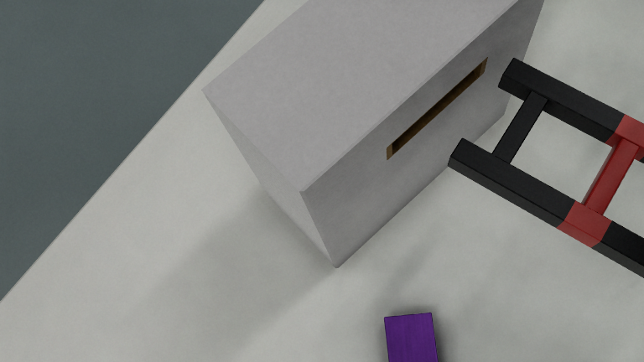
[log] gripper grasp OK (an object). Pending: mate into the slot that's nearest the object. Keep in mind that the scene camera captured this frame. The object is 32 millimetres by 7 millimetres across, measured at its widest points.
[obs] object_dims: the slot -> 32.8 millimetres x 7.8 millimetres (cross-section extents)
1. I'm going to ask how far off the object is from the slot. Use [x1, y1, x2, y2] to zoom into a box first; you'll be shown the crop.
[284, 0, 644, 360]
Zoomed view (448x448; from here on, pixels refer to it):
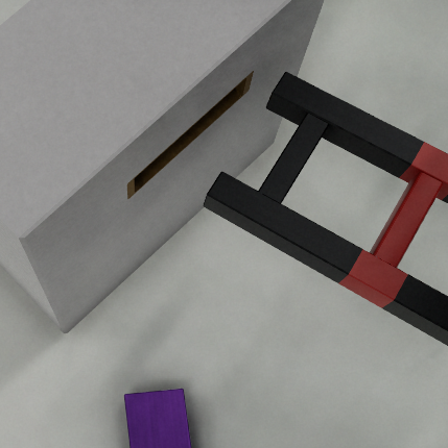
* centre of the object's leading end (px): (244, 138)
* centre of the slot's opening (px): (190, 135)
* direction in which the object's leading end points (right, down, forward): [-0.83, -0.51, 0.24]
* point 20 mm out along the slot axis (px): (261, 197)
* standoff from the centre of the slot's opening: 9.4 mm
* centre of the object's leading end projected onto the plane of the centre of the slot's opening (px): (210, 109)

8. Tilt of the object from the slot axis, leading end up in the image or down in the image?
down

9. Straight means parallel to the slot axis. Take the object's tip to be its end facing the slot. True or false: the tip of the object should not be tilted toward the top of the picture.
False

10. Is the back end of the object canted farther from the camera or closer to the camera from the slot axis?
farther

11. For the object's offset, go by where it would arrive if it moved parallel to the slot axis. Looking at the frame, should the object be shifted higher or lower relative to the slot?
Lower
